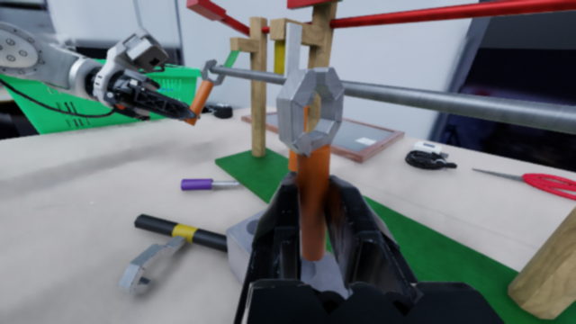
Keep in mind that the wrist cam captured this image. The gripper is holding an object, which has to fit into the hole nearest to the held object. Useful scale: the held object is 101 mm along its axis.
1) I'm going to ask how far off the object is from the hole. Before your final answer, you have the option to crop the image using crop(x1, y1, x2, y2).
crop(220, 160, 370, 310)
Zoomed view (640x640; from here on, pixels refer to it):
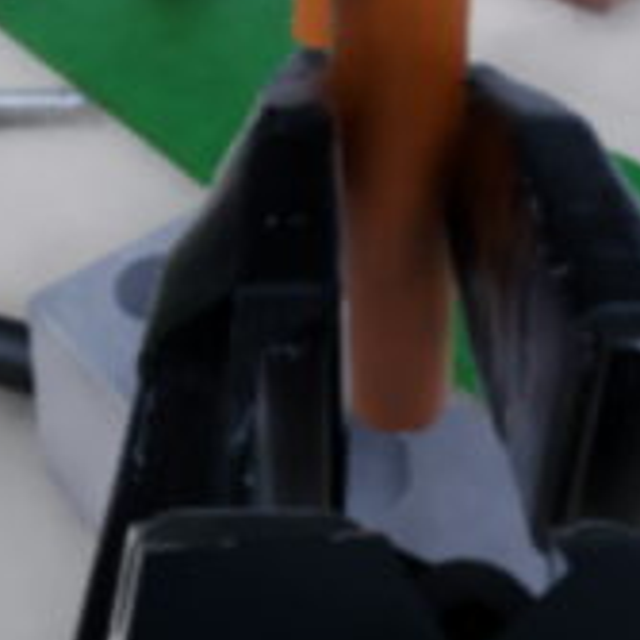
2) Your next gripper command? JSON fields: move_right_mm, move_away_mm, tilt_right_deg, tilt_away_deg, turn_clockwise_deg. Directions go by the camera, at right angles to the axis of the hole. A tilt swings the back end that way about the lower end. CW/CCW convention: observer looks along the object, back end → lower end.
{"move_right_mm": -4.8, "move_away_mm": -0.5, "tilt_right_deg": 6, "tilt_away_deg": 2, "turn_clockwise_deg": 0}
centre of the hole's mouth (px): (351, 460)
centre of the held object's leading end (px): (395, 387)
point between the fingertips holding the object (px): (390, 83)
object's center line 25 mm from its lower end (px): (396, 252)
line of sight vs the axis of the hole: 37°
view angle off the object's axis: 40°
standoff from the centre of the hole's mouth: 16.5 mm
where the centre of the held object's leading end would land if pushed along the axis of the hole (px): (382, 464)
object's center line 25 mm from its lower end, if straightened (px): (417, 250)
